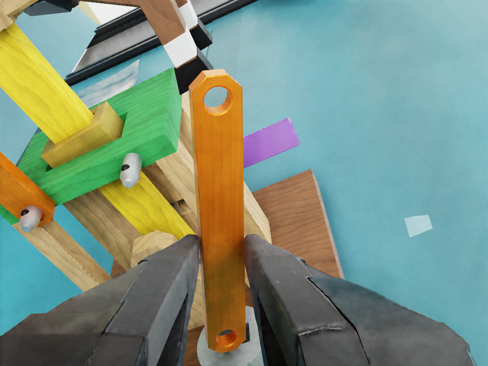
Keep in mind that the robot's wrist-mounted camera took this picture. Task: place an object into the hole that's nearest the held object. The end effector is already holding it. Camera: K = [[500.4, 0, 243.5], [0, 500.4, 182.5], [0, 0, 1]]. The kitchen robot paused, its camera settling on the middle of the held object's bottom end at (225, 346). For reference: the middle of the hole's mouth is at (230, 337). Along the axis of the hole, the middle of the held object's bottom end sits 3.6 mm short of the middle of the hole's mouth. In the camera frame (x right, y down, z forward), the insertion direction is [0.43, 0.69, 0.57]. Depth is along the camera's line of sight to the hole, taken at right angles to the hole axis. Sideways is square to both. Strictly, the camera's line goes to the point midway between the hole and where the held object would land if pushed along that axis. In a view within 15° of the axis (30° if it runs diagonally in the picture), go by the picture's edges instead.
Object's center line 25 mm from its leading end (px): (223, 295)
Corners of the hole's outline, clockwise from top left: (211, 334), (248, 322), (250, 341), (211, 353)
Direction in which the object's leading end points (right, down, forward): [0.01, 0.87, 0.49]
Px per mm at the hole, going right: 2.7
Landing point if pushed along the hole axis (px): (230, 351)
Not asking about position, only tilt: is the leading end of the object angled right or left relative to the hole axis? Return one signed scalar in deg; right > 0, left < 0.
-26.3
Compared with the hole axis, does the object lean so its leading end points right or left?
Left
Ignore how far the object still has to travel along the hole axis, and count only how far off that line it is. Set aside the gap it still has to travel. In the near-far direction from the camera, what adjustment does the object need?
Move it farther from the camera.
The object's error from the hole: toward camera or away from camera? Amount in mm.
Toward camera, 4.8 mm.
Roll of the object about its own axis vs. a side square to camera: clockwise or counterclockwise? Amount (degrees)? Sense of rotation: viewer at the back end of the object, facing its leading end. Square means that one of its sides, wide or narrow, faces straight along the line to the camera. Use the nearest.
Counterclockwise, 11.8°
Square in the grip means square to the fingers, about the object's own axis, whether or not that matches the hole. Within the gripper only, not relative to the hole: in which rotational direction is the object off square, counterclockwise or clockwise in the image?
Counterclockwise
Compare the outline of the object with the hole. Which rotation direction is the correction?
Clockwise
